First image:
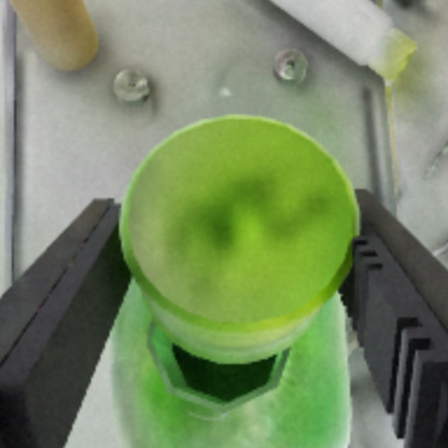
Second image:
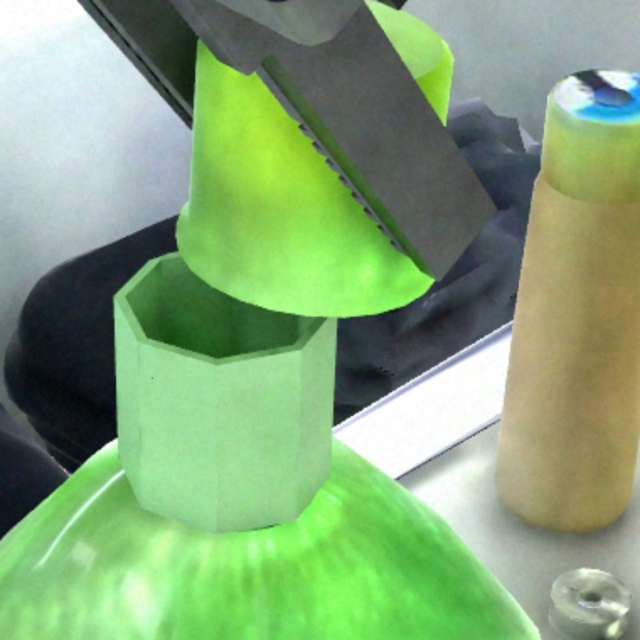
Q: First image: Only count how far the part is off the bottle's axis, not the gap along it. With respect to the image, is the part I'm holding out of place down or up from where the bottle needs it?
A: up
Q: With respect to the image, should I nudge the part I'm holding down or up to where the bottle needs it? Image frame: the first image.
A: down
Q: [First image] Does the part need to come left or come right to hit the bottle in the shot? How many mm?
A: Left, 2.8 mm
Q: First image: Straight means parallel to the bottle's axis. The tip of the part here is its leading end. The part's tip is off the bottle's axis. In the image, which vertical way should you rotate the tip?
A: Up
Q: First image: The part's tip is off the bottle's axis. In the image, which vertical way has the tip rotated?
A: Down
